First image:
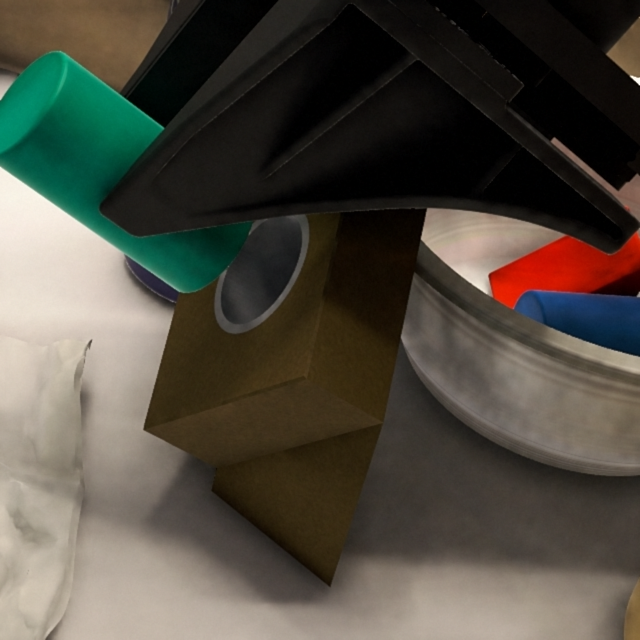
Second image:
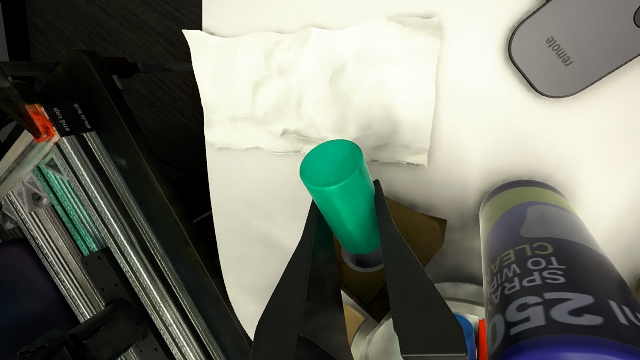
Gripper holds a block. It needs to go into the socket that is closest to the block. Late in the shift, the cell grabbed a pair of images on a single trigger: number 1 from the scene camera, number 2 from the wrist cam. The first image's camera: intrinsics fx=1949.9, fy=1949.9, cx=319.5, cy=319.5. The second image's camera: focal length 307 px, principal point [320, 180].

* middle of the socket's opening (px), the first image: [260, 268]
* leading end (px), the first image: [214, 242]
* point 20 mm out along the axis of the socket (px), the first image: [198, 231]
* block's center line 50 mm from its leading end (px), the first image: [56, 127]
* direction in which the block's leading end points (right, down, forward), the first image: [0.70, 0.51, 0.50]
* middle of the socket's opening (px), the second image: [368, 245]
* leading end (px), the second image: [362, 231]
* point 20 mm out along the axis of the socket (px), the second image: [359, 226]
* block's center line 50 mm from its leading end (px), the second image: [336, 176]
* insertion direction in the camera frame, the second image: [0.38, 0.67, 0.64]
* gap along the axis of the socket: 14.6 mm
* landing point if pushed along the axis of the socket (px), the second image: [369, 244]
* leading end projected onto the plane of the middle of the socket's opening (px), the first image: [259, 268]
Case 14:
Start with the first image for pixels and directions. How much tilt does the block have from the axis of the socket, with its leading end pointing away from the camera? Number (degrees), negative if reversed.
-1
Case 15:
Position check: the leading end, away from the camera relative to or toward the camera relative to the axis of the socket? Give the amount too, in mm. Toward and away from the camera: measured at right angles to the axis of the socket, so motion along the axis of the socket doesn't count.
away, 0.5 mm
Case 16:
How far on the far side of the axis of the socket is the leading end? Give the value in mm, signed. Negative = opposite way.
0.5
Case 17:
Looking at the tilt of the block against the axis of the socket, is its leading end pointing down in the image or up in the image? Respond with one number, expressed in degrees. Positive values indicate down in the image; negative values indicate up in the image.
5
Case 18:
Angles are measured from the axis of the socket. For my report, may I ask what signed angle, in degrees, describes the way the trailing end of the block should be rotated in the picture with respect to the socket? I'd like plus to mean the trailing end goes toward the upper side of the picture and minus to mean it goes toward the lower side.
-5°
